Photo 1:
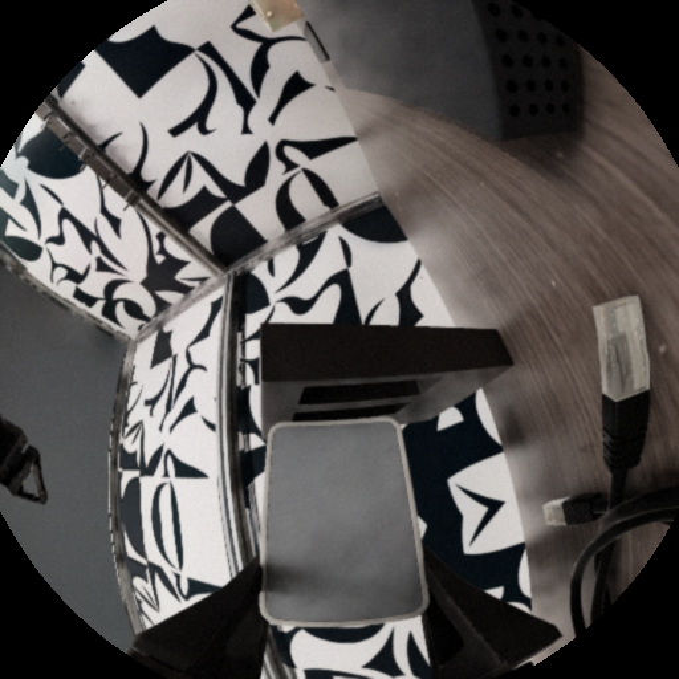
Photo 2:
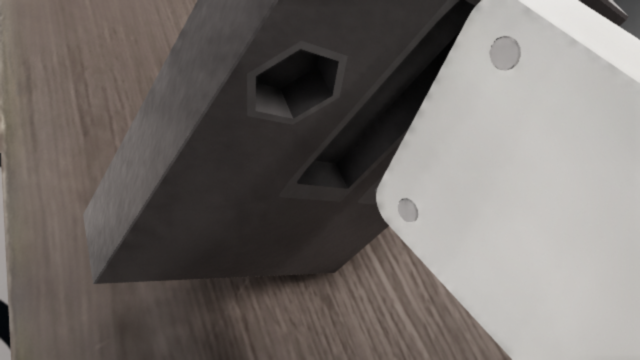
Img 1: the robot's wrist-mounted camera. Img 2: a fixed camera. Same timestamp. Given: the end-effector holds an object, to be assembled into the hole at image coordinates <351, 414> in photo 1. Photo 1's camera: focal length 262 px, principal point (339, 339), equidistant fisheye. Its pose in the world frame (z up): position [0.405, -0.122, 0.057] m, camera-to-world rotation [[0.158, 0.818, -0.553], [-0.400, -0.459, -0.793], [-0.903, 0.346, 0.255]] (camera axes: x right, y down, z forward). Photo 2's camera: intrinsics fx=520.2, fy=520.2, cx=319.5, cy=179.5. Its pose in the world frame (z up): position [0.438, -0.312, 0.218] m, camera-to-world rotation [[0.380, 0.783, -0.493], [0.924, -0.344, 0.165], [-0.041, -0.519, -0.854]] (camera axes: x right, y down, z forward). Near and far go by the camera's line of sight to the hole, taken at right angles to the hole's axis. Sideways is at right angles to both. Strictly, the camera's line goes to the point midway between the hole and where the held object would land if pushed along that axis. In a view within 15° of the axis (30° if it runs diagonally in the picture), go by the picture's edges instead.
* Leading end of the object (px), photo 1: (334, 429)
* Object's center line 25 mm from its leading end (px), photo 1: (336, 471)
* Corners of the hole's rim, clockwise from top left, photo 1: (294, 412), (411, 401), (394, 413), (290, 424)
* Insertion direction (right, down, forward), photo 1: [-0.17, -0.83, 0.52]
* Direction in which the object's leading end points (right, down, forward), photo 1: [-0.05, -0.68, 0.73]
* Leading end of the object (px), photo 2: (442, 103)
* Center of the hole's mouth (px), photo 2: (393, 111)
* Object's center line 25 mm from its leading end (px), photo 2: (516, 167)
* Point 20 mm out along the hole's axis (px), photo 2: (425, 167)
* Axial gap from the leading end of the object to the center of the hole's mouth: 8.3 mm
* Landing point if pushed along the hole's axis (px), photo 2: (427, 80)
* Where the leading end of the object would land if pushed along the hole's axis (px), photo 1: (332, 415)
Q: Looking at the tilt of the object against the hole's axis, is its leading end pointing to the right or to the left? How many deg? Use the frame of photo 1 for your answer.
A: 6° right
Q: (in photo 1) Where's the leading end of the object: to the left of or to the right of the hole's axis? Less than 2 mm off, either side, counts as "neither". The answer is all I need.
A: Left
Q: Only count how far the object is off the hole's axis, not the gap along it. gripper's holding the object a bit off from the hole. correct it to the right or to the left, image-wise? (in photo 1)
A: to the right
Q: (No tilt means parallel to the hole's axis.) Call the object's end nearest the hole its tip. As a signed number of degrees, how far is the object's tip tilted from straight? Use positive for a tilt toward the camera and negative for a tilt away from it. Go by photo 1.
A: -15°
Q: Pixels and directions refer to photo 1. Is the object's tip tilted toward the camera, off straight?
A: No.
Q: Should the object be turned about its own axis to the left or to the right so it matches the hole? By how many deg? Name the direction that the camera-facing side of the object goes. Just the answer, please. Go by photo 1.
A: 15° right
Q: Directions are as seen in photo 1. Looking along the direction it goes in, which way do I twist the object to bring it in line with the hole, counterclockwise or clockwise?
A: Twist it 15° clockwise.
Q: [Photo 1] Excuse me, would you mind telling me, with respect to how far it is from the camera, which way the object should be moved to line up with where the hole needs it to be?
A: Farther from the camera
